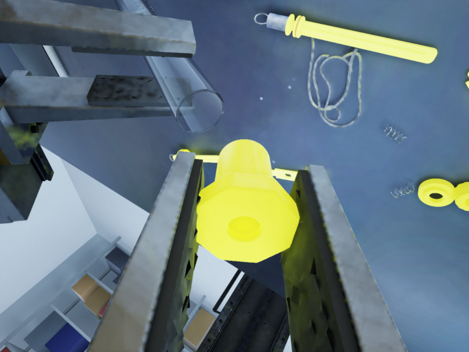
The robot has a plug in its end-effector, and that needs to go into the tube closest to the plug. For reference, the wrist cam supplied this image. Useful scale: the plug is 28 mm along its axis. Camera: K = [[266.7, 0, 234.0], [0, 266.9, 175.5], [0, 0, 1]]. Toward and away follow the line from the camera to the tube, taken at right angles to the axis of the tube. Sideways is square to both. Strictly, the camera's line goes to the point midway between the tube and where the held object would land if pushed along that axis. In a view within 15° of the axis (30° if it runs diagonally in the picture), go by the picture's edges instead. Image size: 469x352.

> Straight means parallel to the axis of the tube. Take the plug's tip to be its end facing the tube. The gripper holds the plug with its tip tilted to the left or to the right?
The tip is tilted to the right.
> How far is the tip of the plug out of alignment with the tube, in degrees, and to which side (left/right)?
18 degrees, right
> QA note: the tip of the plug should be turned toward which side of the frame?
Left
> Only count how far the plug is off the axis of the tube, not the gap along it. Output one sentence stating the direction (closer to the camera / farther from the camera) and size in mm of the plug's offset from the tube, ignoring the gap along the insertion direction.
The plug is 1.7 mm farther from the camera.
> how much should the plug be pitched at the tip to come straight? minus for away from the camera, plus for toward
+25°
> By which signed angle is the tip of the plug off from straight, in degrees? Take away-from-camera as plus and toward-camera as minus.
+25°
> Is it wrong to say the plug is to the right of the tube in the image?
No
